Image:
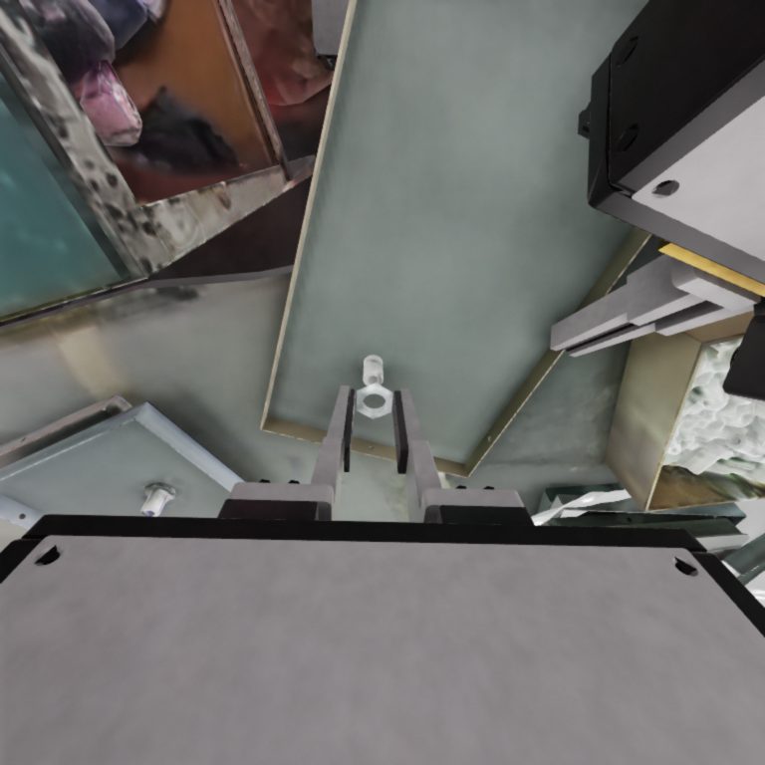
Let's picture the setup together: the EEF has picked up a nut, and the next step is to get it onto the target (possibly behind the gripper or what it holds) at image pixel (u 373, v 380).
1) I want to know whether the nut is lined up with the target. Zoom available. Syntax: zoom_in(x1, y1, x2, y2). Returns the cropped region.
zoom_in(310, 330, 410, 430)
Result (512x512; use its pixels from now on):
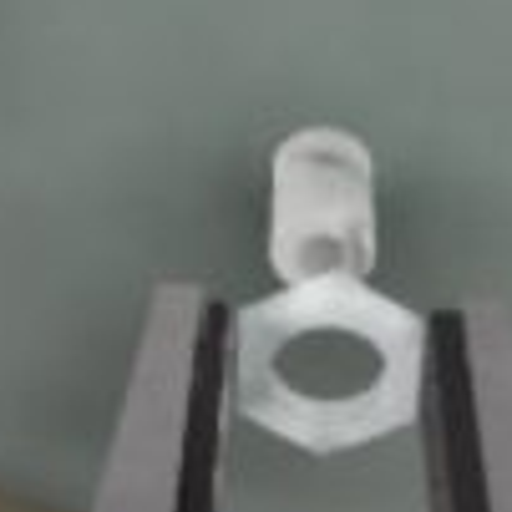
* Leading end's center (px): (328, 354)
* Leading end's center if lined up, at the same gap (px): (323, 377)
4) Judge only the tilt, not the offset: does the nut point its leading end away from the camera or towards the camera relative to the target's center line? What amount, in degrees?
Away, 3°
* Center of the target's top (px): (322, 257)
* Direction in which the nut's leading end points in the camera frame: [-0.01, -0.53, 0.85]
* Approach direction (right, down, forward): [-0.02, -0.57, 0.82]
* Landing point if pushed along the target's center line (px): (327, 235)
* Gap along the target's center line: 20 mm
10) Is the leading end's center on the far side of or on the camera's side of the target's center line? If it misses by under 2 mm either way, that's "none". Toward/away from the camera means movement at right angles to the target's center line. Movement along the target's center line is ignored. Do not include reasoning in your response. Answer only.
Camera's side
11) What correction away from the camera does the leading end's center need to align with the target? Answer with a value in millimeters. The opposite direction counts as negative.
+3
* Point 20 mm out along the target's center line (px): (323, 374)
